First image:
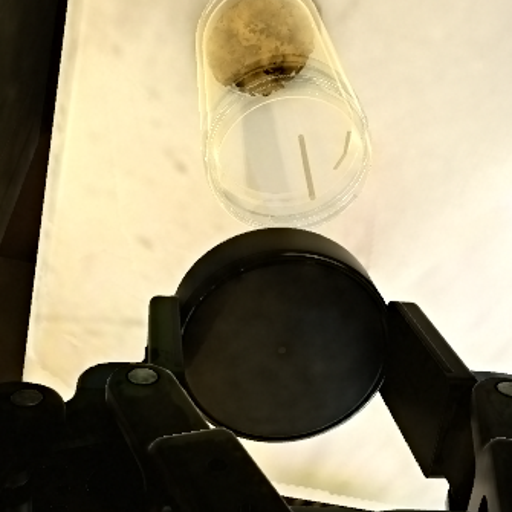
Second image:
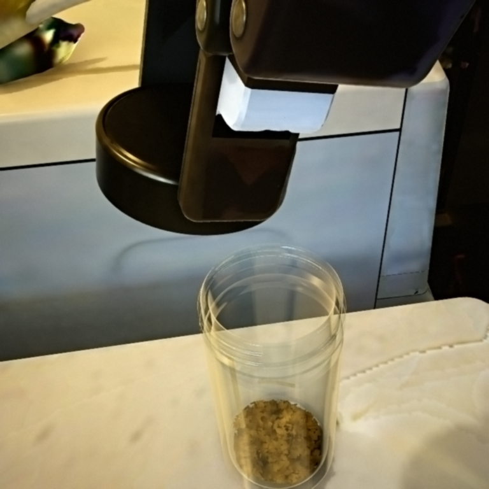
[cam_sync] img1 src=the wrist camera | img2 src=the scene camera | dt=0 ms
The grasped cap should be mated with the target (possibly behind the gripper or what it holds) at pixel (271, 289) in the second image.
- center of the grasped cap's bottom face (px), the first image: [273, 323]
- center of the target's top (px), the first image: [289, 167]
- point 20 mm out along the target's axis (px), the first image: [298, 205]
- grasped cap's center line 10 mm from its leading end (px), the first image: [279, 345]
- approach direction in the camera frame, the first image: [0.03, -0.60, 0.80]
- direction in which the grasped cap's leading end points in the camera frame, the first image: [-0.01, -0.43, 0.90]
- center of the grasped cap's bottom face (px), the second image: [193, 174]
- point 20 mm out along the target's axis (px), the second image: [270, 240]
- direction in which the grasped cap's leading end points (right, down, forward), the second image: [-0.15, 0.76, 0.63]
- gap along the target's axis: 43.9 mm
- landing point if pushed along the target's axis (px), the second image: [208, 290]
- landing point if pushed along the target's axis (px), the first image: [259, 224]

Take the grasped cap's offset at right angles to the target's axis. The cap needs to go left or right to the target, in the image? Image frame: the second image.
Right

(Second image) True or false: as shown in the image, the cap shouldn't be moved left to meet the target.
True

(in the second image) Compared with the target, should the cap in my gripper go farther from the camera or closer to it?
It should go closer to the camera.

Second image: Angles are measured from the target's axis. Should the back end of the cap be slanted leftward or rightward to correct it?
It should be slanted leftward.

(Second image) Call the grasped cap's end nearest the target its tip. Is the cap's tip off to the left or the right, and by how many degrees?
The left, 12°

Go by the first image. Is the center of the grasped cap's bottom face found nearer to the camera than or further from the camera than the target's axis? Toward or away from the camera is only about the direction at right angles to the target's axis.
further
